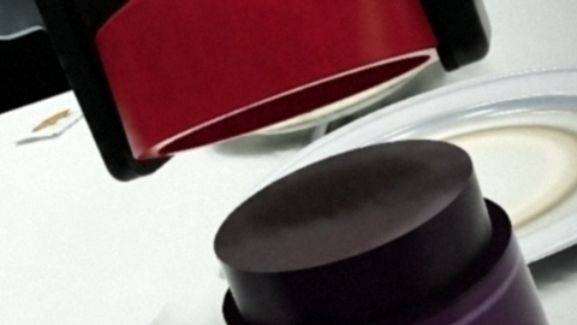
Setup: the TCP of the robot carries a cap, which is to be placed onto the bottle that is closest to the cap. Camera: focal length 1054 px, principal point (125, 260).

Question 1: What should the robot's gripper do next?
Tilt the cap's tail end 21° toward the camera, pivoting on its bottom. Shift the cap 1.7 mm right and 2.4 mm away from the camera. Then slide it straight on.
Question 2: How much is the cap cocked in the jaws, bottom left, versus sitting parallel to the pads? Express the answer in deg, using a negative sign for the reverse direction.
-1
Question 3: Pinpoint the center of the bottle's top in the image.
(337, 201)
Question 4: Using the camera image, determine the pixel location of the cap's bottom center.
(290, 107)
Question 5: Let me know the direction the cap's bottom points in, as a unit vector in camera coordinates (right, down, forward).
[0.32, 0.95, 0.00]
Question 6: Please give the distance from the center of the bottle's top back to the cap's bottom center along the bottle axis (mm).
17.9
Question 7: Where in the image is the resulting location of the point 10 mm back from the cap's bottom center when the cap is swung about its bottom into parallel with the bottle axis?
(268, 45)
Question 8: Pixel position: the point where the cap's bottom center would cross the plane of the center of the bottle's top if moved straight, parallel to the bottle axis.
(329, 210)
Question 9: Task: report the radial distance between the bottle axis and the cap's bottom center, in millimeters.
3.0
